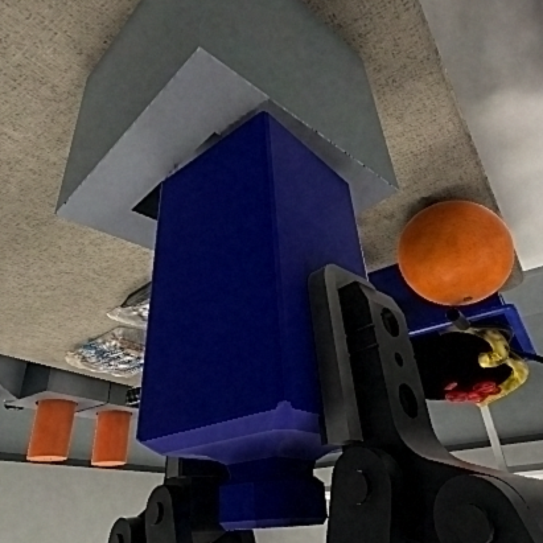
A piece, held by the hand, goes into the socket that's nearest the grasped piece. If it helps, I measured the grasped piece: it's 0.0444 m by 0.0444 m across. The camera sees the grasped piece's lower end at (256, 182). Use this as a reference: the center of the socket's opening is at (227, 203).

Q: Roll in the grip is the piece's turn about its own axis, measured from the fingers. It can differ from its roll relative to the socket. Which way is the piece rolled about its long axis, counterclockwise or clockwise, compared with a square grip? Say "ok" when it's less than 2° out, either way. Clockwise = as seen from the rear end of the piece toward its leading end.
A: Clockwise
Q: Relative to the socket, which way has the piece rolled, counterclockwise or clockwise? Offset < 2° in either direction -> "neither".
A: Clockwise
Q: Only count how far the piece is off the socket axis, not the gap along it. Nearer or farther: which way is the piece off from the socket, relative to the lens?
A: Nearer
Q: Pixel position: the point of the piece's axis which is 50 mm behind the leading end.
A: (264, 326)
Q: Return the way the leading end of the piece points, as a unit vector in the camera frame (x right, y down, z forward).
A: [-0.05, -0.84, 0.55]
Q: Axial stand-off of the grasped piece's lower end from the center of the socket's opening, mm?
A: 3.7 mm
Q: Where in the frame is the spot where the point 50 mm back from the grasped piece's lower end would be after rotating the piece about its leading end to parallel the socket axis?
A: (265, 326)
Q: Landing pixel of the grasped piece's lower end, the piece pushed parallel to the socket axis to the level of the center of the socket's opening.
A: (256, 173)
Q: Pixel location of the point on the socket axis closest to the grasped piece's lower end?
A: (227, 211)
